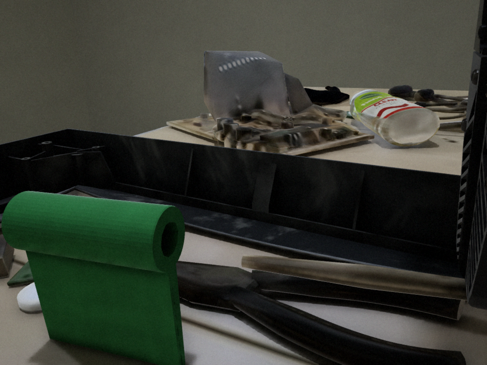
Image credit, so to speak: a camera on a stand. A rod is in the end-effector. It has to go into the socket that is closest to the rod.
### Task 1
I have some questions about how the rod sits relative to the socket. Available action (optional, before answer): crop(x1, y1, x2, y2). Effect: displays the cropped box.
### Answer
crop(120, 120, 350, 350)
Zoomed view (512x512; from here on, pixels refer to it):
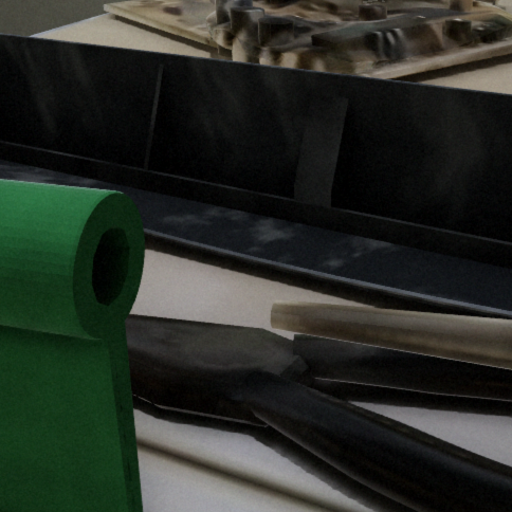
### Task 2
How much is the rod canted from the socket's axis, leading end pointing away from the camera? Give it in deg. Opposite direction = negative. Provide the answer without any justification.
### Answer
2
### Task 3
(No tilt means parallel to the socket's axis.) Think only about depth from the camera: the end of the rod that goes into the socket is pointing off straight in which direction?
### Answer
Away from the camera
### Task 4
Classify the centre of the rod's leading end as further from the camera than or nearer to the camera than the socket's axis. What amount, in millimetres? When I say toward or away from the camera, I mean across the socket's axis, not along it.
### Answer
2 mm further
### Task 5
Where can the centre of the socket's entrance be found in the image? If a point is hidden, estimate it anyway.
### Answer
(111, 265)
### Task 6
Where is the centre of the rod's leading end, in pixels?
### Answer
(275, 314)
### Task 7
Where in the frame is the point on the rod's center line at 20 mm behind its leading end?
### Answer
(415, 332)
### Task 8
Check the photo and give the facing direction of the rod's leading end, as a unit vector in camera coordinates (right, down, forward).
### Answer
[-0.93, -0.06, 0.36]
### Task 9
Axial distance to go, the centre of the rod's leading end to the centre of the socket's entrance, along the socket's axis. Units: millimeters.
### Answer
26 mm
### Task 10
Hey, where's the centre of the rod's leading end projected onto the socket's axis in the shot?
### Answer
(274, 286)
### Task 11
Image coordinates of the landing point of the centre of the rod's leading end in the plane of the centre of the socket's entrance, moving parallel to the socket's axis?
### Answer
(113, 291)
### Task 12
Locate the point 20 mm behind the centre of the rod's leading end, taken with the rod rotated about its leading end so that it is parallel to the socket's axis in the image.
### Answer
(416, 334)
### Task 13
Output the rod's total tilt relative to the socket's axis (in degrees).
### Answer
2
